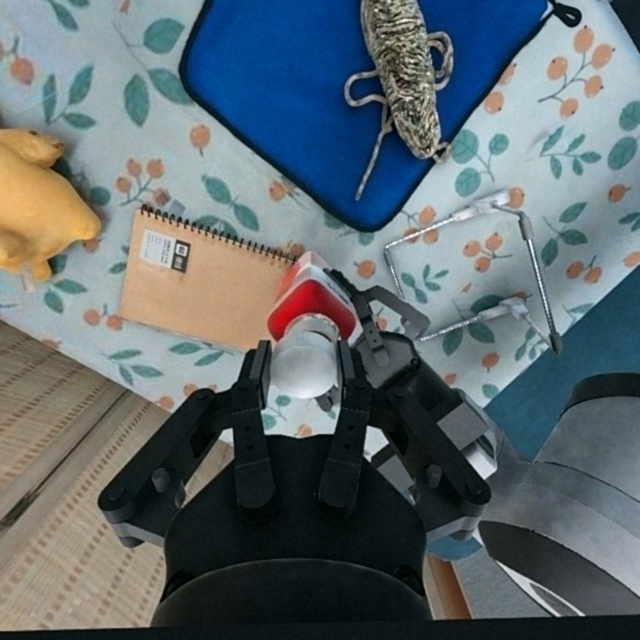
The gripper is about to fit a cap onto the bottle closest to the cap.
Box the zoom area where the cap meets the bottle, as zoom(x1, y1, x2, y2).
zoom(240, 280, 360, 400)
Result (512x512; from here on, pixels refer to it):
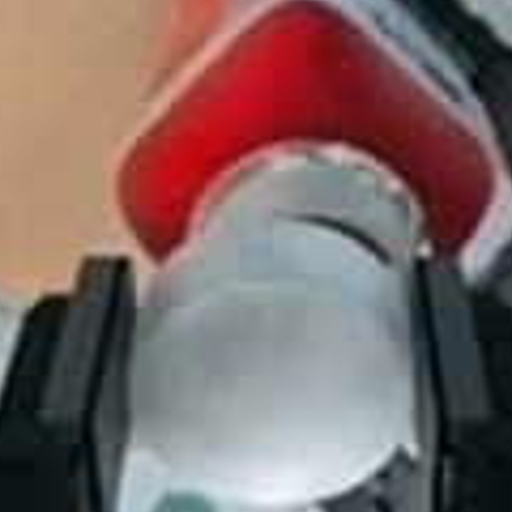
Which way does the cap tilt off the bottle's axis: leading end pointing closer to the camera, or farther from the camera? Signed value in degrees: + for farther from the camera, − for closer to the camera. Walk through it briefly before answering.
If it were straight, the cap would be seen about 28° from end-on
It's seen about 38° from end-on
Its rear end leans 38 - 28 = 10° farther from the camera, so its leading end points closer to the camera
So: -10
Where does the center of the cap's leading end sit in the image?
(274, 331)
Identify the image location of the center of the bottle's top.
(308, 304)
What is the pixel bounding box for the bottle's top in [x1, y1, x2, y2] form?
[202, 207, 414, 396]
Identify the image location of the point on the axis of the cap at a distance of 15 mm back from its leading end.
(271, 397)
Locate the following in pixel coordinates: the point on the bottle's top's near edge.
(308, 205)
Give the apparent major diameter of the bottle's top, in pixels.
214 px
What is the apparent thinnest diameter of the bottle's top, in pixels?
189 px
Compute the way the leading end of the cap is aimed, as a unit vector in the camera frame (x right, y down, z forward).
[-0.02, -0.52, 0.85]
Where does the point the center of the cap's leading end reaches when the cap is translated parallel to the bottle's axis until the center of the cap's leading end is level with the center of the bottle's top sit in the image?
(274, 308)
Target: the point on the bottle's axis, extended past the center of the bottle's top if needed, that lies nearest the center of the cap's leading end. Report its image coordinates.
(308, 328)
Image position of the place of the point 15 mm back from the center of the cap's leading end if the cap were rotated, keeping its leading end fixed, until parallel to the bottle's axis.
(272, 383)
